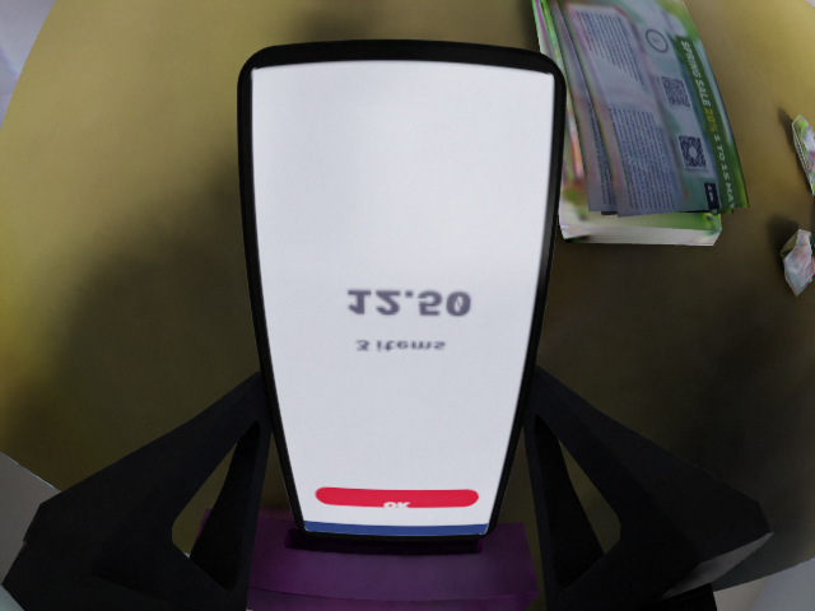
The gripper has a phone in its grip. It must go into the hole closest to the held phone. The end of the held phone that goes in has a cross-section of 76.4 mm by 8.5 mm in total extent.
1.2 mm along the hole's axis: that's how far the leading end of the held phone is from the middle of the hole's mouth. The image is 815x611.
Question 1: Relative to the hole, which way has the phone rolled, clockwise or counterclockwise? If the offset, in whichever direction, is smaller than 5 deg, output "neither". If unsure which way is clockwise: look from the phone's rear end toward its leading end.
neither
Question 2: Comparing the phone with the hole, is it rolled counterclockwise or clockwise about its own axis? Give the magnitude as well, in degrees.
0 deg
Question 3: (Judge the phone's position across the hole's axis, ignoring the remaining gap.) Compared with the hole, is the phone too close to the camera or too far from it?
Too far
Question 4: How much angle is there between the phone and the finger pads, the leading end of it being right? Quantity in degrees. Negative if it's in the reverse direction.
0
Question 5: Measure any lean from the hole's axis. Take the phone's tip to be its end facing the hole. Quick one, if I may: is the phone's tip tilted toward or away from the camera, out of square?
Toward
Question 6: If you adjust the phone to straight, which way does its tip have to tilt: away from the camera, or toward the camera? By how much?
Away from the camera, 6 degrees
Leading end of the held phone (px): (395, 535)
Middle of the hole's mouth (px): (383, 544)
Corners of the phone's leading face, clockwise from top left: (312, 523), (479, 526), (482, 541), (308, 538)
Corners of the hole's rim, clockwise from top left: (286, 527), (481, 532), (484, 553), (282, 547)
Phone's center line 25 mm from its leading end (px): (395, 496)
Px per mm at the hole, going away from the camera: 2.2
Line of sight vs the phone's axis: 35 deg
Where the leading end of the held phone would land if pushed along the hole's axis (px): (395, 537)
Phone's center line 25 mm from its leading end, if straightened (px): (396, 502)
